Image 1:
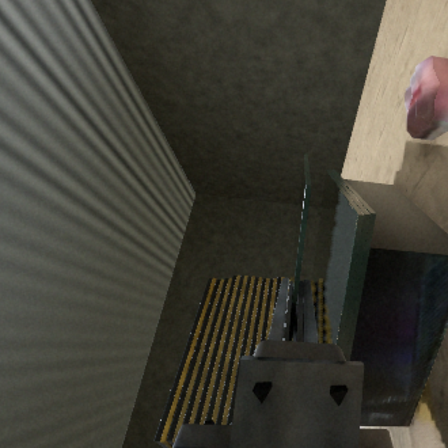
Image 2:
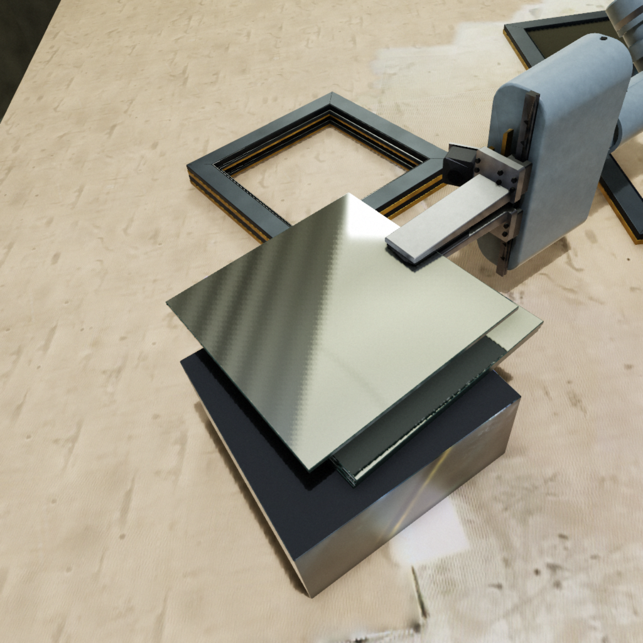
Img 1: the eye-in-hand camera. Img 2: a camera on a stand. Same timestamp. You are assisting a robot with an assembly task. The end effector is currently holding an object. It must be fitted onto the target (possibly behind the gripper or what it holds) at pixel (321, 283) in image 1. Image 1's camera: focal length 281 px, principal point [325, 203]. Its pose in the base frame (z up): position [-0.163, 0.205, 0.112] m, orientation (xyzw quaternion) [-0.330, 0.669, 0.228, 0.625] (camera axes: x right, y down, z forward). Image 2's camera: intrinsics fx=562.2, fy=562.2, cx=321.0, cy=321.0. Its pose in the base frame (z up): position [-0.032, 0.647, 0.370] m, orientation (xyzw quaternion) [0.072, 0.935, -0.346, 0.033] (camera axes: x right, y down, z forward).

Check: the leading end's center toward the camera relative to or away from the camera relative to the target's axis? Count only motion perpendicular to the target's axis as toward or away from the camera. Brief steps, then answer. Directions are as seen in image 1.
Image 1: leading end at [297, 259], target at [321, 283]
Image 2: leading end at [333, 306], target at [366, 320]
Let g be the gap along the axis, d the offset away from image 1's camera, and s the offset downward in image 1
s ≈ -17.1 mm
In image 1 it looks 21.8 mm out along the axis: 0.99 g + 0.13 d = 21.8
In image 2 it looks 10.3 mm out along the axis: 0.64 g - 0.7 d - 0.31 s = 10.3
Solving: g = 20.5 mm, d = 11.6 mm
Answer: away
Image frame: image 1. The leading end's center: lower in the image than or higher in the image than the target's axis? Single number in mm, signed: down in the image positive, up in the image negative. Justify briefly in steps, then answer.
Leading end at [297, 259], target at [321, 283]
Gap along the axis ≈ 20.5 mm
Pushed straight on, it lands at [321, 261]
Its miss has a component of 21.6 px up in the image
Scale that way ≈ 1.27 px/mm
Offset = 21.6 / 1.27 = 17.0 mm
Answer: -17.0
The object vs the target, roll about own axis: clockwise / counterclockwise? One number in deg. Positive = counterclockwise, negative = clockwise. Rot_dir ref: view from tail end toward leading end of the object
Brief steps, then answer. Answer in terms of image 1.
Across its leading end, its midline runs from [287, 339] to [308, 164]
Matched to the target, that would run from [287, 341] to [308, 163]
So it's rolled about 1° clockwise
Answer: -1
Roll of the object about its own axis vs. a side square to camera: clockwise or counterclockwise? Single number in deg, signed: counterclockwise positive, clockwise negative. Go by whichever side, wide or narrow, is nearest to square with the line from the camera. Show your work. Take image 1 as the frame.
Across its leading end, its midline runs from [287, 339] to [308, 164]
Square to the camera, that would run from [286, 364] to [307, 168]
So it's rolled about 27° clockwise
Answer: -27
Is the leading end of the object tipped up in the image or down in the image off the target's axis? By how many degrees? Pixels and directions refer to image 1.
0°
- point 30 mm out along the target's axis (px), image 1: [283, 280]
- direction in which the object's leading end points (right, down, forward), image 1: [0.99, 0.11, 0.11]
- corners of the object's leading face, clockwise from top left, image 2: [166, 304], [349, 195], [518, 309], [309, 473]
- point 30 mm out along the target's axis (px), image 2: [363, 289]
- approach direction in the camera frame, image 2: [0.11, 0.64, 0.76]
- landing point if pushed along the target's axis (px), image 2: [336, 327]
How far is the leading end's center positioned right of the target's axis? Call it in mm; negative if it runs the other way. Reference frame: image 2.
-20.5
